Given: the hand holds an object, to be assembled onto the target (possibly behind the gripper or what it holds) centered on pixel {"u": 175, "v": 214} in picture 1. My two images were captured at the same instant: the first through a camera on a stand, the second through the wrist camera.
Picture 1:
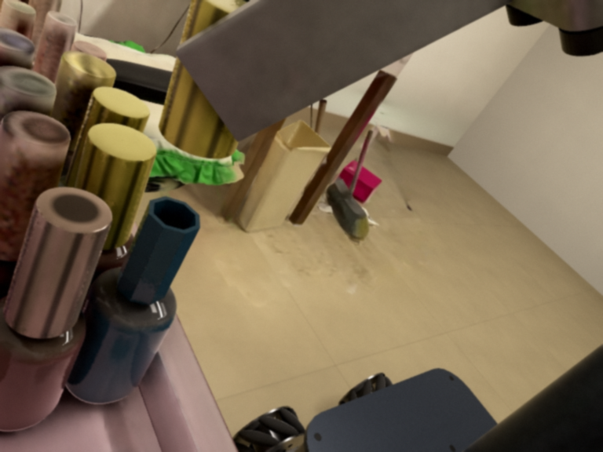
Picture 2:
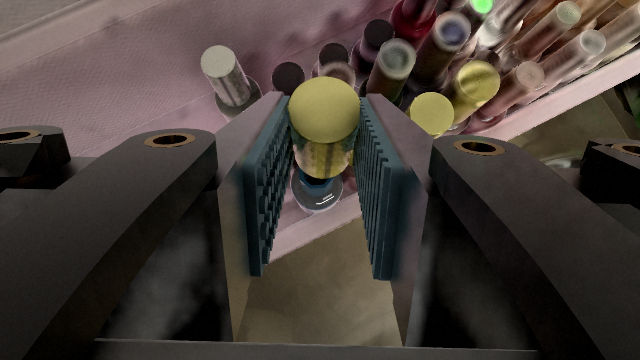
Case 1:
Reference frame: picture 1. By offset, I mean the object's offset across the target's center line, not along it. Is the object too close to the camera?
No.

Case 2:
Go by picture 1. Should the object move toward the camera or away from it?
toward

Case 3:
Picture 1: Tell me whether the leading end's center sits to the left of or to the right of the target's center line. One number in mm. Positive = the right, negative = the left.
-3.1

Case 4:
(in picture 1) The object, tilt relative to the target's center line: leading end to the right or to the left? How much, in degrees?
6.1 deg right

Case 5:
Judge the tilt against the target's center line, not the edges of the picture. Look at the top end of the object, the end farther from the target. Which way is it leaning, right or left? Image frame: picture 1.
Left
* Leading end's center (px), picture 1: (197, 138)
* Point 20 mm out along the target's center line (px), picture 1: (200, 159)
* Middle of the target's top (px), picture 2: (316, 171)
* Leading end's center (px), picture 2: (322, 151)
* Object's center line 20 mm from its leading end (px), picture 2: (323, 130)
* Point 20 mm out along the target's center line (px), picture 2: (316, 161)
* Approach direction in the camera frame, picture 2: [0.00, 0.16, 0.99]
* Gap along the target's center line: 24.4 mm
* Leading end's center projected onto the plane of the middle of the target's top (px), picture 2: (322, 164)
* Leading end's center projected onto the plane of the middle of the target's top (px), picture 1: (167, 206)

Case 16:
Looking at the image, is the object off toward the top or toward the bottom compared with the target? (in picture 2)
It's off toward the top of the image.
